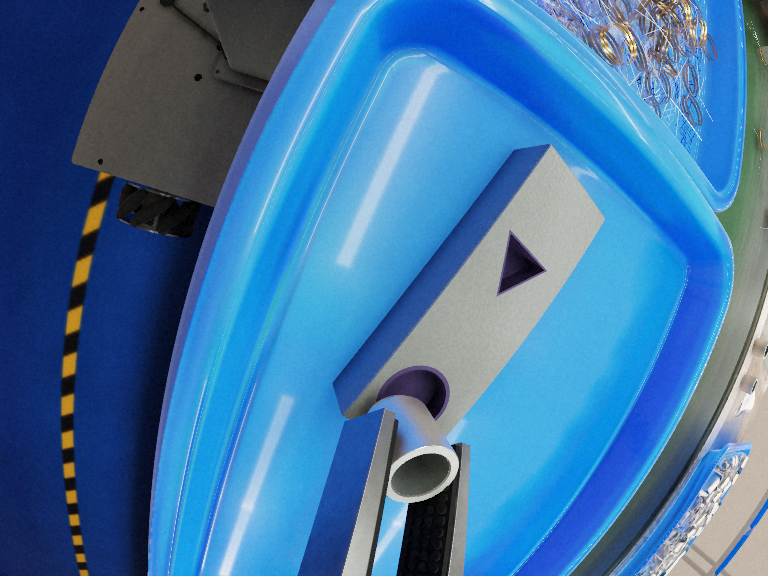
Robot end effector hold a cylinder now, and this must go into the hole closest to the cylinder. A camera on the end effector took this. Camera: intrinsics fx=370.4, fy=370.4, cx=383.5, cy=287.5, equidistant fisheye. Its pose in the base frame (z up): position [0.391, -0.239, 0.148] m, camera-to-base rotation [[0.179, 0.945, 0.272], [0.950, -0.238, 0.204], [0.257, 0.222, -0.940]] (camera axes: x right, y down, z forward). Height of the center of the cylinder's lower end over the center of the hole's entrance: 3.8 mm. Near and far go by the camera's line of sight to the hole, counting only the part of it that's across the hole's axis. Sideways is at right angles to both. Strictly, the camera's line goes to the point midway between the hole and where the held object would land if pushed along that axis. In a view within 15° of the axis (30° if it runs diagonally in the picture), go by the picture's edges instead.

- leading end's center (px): (393, 418)
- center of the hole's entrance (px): (413, 400)
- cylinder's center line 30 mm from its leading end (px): (420, 474)
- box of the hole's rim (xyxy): [380, 369, 445, 429]
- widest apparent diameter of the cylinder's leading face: 58 px
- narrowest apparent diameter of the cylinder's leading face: 43 px
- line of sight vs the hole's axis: 36 deg
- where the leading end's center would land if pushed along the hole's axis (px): (390, 413)
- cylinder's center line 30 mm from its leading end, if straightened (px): (421, 469)
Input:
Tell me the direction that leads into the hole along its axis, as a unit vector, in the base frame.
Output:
[0.00, 0.00, -1.00]
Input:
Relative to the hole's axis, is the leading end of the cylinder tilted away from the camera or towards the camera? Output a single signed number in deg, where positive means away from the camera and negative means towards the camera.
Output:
-3
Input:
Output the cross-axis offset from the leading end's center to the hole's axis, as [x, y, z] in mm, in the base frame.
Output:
[-2.1, 9.7, 0.0]
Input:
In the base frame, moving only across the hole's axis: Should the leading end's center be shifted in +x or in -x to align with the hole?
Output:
-x
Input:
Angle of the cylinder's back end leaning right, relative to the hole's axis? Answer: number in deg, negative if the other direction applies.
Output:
-2
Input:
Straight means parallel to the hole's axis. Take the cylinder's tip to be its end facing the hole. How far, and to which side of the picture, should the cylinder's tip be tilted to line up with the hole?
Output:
2° to the left
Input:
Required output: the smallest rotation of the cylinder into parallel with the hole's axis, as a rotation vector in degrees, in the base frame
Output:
[-1, -4, 0]
